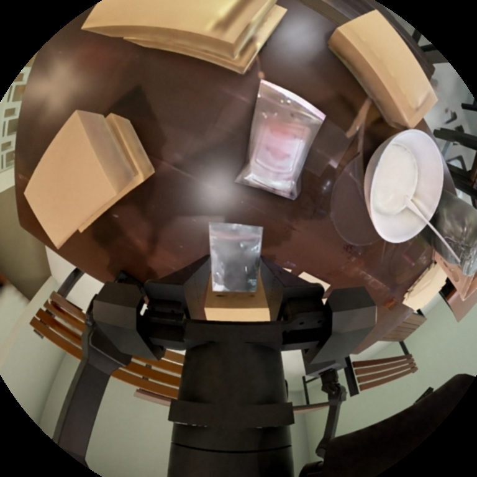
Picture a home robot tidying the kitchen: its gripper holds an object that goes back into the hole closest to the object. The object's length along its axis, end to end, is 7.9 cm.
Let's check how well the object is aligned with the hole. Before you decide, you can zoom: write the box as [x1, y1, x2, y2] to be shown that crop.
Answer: [180, 210, 310, 340]
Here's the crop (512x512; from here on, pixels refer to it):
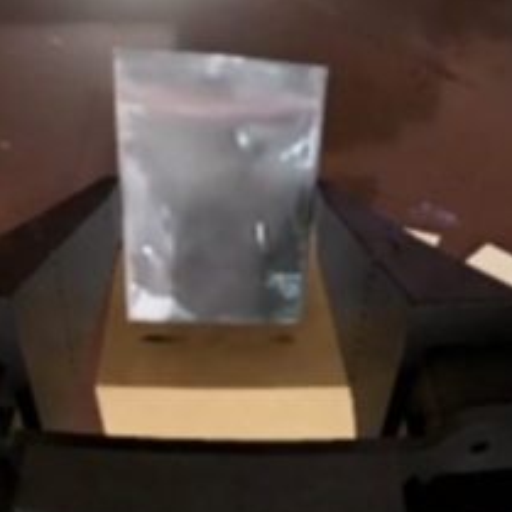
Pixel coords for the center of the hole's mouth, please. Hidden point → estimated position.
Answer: x=216, y=339
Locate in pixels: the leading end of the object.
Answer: x=214, y=323
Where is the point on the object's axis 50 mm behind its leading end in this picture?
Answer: x=213, y=162
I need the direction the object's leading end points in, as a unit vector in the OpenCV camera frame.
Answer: [-0.01, 0.92, 0.40]
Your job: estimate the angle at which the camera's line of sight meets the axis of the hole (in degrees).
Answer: 40.9 degrees
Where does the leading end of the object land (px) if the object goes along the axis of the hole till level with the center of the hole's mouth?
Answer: x=216, y=380
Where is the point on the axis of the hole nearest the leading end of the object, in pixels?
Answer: x=214, y=281
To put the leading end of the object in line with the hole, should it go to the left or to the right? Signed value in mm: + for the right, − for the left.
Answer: 1
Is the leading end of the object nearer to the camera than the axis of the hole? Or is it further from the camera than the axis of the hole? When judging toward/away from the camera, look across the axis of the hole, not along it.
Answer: Nearer
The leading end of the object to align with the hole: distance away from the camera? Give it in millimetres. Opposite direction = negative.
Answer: 16
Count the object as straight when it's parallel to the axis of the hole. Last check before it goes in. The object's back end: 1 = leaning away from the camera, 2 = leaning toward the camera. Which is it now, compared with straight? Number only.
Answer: 1
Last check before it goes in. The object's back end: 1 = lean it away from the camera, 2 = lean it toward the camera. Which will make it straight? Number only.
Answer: 2
